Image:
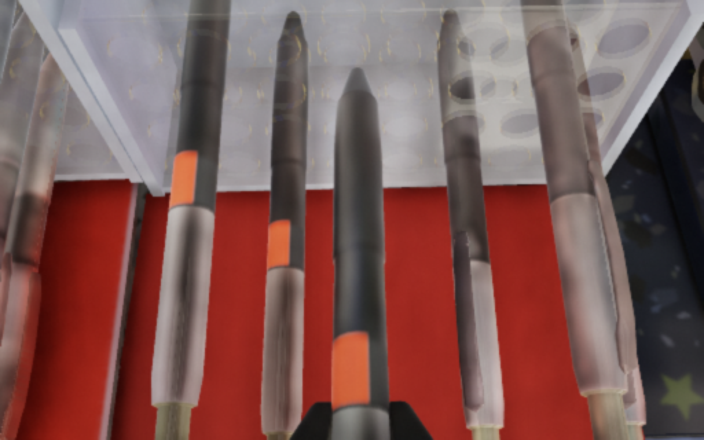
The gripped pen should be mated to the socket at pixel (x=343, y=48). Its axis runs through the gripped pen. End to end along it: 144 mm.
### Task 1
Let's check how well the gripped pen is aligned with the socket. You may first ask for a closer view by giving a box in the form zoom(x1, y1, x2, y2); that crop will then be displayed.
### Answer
zoom(230, 0, 460, 230)
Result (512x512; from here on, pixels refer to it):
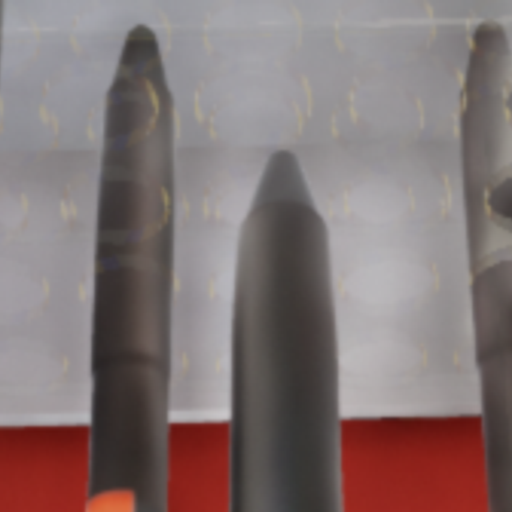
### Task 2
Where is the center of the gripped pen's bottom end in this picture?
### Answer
x=282, y=157
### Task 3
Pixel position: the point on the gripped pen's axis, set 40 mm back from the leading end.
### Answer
x=285, y=427
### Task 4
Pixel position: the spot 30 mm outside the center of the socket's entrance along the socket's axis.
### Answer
x=258, y=333
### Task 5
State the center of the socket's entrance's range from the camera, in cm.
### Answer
16.9 cm
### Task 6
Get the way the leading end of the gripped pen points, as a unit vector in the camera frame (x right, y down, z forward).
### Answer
[0.00, -0.79, 0.61]
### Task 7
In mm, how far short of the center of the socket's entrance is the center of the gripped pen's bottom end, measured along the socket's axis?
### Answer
2.6 mm
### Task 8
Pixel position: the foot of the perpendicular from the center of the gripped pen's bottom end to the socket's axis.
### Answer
x=253, y=126
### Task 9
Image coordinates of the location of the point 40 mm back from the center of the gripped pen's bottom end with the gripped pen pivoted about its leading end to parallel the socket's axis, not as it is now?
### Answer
x=292, y=465
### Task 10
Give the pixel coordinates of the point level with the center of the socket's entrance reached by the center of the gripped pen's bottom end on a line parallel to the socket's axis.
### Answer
x=281, y=140
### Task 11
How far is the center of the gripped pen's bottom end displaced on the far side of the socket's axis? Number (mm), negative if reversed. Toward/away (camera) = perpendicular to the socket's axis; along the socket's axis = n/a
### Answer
+5.3
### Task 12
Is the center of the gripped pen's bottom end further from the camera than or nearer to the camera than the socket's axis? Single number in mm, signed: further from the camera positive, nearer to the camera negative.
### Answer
+5.3
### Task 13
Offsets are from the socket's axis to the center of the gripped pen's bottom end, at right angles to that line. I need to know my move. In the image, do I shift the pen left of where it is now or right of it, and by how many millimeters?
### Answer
Left of it, 3.1 mm
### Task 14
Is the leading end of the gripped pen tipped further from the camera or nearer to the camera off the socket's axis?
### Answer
Further
